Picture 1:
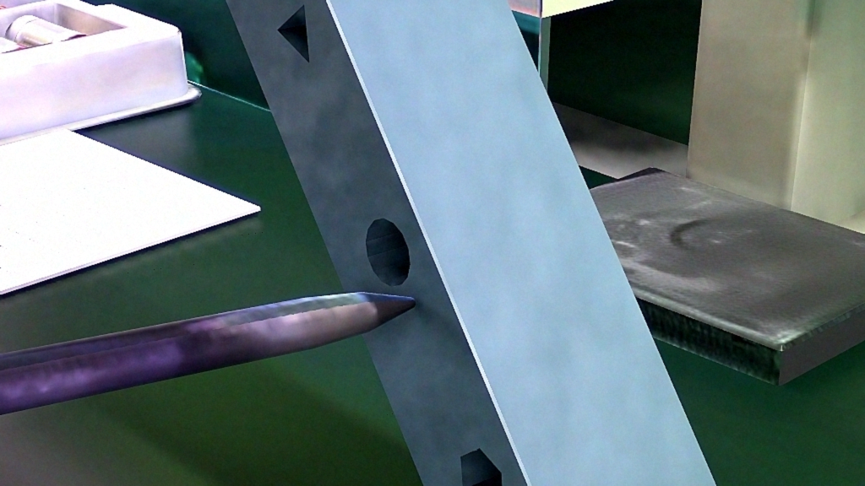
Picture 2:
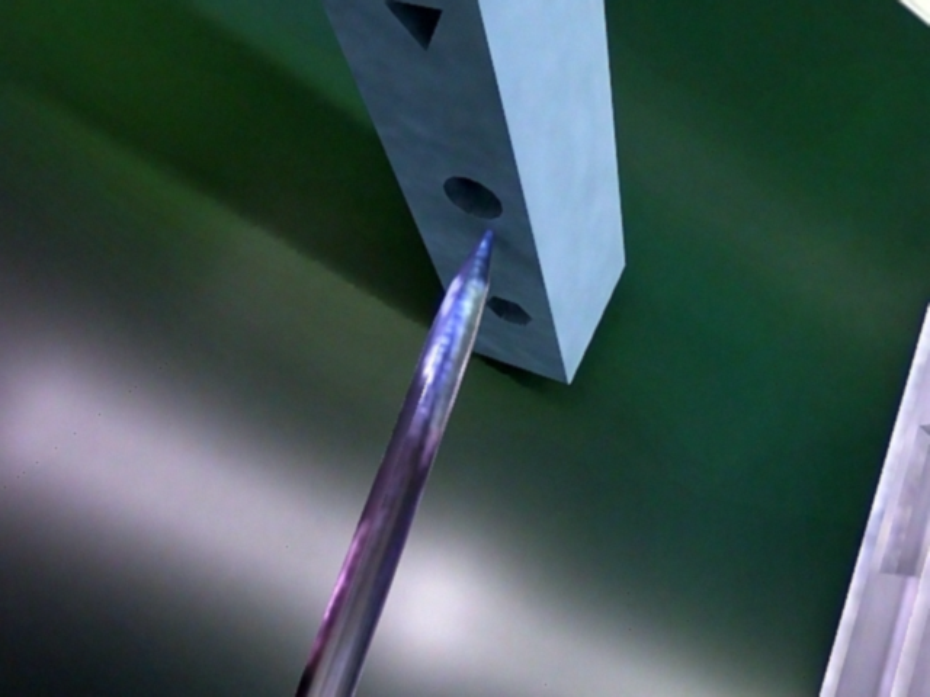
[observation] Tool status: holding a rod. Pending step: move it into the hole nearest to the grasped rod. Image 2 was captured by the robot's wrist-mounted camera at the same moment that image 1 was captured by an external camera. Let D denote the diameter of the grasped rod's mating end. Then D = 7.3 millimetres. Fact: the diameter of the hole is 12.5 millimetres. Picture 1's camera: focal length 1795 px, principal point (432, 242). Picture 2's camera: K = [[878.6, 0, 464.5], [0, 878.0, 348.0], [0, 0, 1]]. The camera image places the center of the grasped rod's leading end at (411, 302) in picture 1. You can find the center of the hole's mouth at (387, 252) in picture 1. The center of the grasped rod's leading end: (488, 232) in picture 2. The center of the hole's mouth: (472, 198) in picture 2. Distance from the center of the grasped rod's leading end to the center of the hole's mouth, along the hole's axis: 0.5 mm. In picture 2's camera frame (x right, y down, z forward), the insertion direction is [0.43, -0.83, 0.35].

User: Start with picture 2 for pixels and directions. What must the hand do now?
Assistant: Swing the rod's tail end 7 degrees left and 7 degrees away from the camera, pivoting on its leading end. Shift the rod 6 mm left and 8 mm towards the camera. Then push it straight in.
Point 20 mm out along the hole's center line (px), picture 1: (294, 280)
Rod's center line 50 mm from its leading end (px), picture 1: (184, 348)
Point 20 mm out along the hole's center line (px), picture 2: (425, 283)
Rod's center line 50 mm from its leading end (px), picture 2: (407, 459)
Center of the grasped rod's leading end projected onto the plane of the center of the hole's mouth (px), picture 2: (489, 230)
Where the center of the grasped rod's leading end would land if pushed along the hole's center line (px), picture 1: (413, 302)
